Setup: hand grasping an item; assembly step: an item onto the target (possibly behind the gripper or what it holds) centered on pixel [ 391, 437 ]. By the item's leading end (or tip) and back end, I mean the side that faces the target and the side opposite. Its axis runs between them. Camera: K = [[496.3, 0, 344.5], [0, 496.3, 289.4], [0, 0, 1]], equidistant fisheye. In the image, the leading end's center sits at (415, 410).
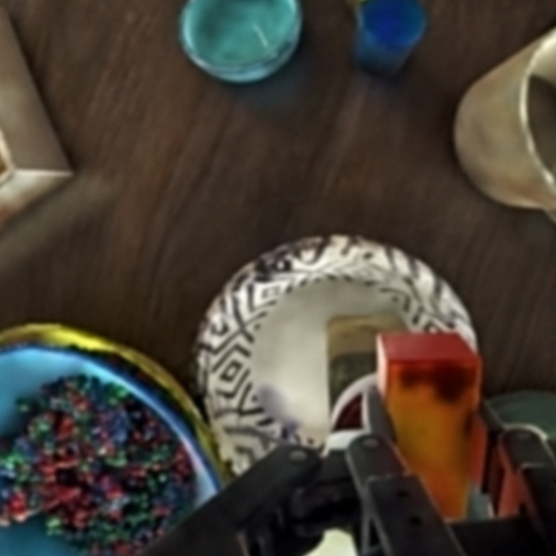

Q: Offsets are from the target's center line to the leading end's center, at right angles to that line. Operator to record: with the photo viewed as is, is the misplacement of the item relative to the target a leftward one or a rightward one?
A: Rightward

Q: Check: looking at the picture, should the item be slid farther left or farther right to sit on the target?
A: Farther left

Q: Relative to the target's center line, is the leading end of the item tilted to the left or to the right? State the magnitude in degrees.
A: 1 deg right

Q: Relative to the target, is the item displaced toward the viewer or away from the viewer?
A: Toward the viewer

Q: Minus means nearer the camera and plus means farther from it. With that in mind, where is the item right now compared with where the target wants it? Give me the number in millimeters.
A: -8.2 mm
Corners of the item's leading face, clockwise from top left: (377, 332), (458, 330), (448, 475), (375, 479)
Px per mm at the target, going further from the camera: 2.3
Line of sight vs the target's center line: 29 deg
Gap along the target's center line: 1.3 mm
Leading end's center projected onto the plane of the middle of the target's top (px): (415, 408)
